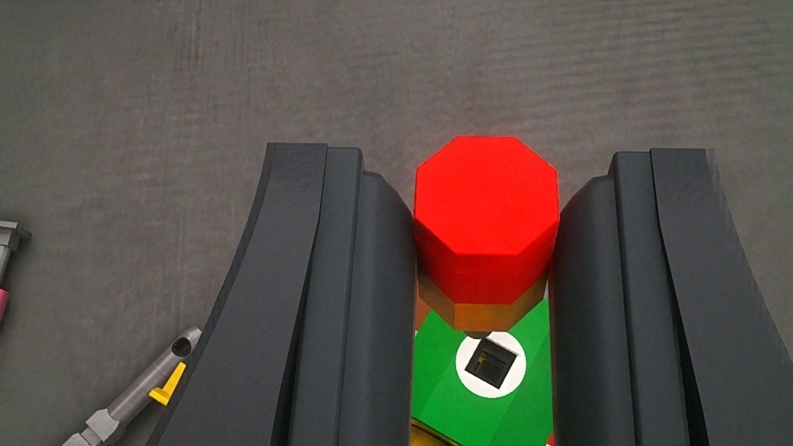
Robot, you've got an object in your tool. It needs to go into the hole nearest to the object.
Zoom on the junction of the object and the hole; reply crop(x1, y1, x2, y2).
crop(330, 156, 620, 446)
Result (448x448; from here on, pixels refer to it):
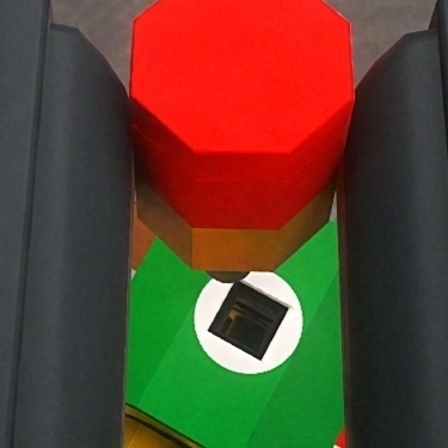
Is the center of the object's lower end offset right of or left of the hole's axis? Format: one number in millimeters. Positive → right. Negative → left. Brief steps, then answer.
Lower end at (227, 267), hole at (248, 319)
Gap along the axis ≈ 33.7 mm
Pushed straight in, it lands at (219, 333)
Its miss has a component of 29.4 px left
Scale that way ≈ 8.34 px/mm
Offset = 29.4 / 8.34 = 3.5 mm
Final answer: -3.5
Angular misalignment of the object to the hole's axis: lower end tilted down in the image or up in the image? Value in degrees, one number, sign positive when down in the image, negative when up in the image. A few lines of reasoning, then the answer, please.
Lower end at (227, 267)
30 mm back along its center line: (237, 106)
If it were straight, that would be at (238, 173)
The difference has a component of 69.3 px up in the image
At about 12.47 px/mm, that's 69.3 / 12.47 = 5.6 mm
Its top leans asin(5.6 / 30) = 11° that way, so its lower end points down in the image
Final answer: 11
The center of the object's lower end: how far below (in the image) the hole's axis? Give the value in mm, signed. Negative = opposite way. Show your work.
Lower end at (227, 267), hole at (248, 319)
Gap along the axis ≈ 33.7 mm
Pushed straight in, it lands at (219, 333)
Its miss has a component of 13.8 px down in the image
Scale that way ≈ 8.28 px/mm
Offset = 13.8 / 8.28 = 1.7 mm
Final answer: 1.7
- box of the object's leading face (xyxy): [203, 245, 251, 289]
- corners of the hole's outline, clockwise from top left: (237, 281), (286, 308), (259, 357), (210, 329)
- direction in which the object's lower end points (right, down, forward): [0.05, 0.52, 0.85]
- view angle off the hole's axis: 12°
